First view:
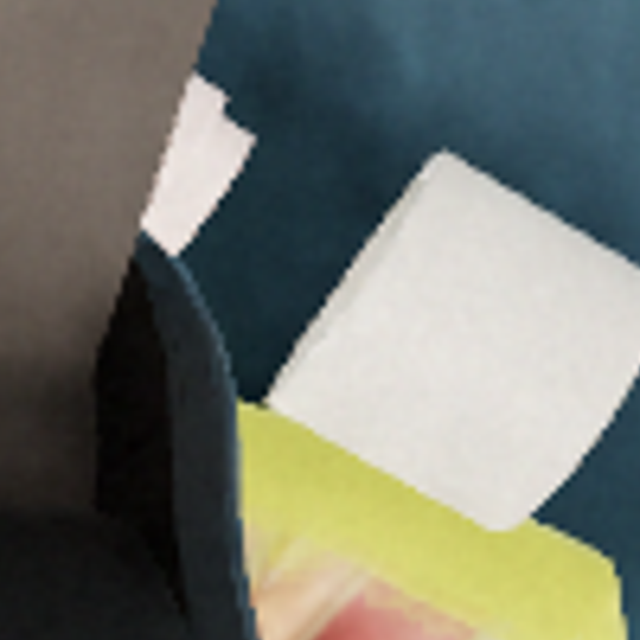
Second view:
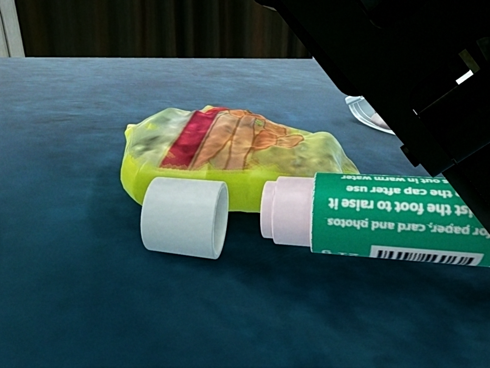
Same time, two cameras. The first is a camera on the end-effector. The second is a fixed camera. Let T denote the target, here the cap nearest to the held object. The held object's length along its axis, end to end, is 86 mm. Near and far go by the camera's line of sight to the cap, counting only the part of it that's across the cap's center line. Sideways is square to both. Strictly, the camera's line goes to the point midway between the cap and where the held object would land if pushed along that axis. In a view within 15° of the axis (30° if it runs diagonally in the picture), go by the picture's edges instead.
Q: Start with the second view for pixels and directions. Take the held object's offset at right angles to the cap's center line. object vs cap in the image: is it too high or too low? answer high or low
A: high

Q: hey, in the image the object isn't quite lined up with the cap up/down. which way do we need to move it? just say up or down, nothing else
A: down

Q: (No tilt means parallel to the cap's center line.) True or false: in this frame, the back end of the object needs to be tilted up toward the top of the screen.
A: False

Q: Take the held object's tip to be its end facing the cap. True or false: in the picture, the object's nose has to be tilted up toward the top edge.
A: True

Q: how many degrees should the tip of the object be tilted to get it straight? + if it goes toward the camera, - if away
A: +5.4°

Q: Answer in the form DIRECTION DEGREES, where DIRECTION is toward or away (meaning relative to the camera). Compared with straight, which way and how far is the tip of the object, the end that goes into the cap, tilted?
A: away 5.4

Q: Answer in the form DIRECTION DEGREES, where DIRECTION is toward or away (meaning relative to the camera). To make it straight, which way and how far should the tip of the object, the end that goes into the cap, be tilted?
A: toward 5.4
